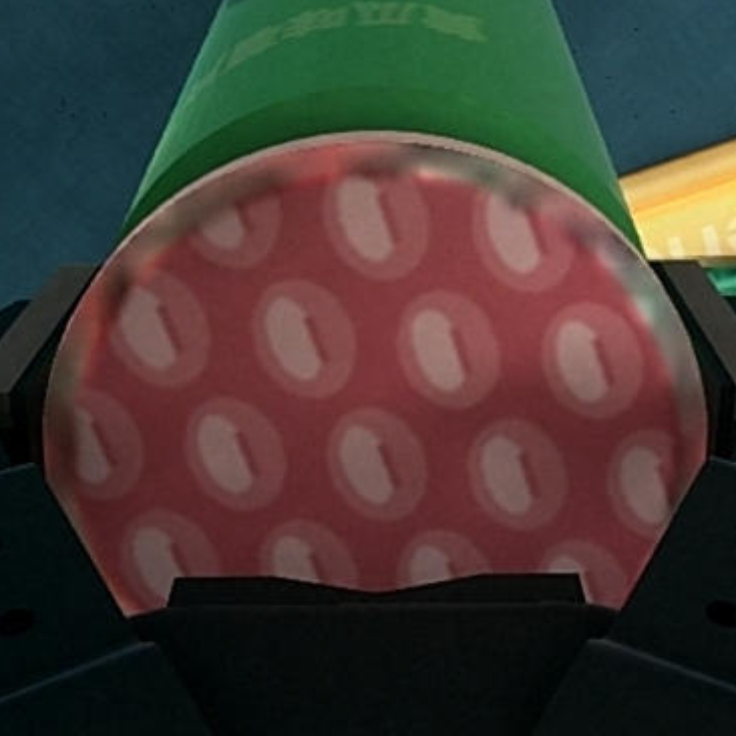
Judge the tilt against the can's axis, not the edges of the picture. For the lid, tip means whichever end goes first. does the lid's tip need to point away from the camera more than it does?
no

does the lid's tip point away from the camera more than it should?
yes
